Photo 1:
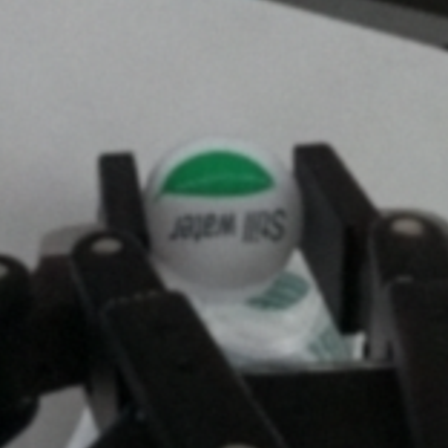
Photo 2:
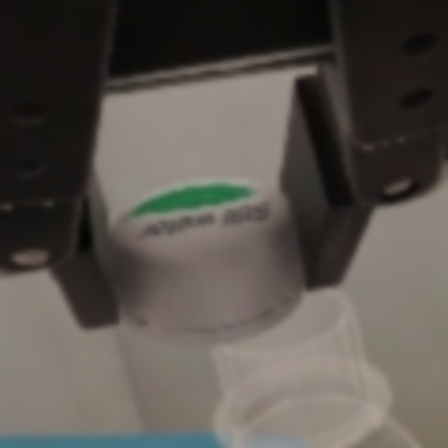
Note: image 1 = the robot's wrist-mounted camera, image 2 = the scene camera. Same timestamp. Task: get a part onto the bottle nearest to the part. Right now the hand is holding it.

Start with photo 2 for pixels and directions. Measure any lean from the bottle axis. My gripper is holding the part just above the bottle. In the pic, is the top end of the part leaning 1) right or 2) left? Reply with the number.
1

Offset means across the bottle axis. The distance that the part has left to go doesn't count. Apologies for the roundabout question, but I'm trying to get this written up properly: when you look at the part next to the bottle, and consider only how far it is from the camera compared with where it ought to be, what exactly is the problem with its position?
It's too far from the camera

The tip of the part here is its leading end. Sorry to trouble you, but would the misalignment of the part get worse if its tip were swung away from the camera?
Yes

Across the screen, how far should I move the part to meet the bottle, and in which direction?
10 mm to the right
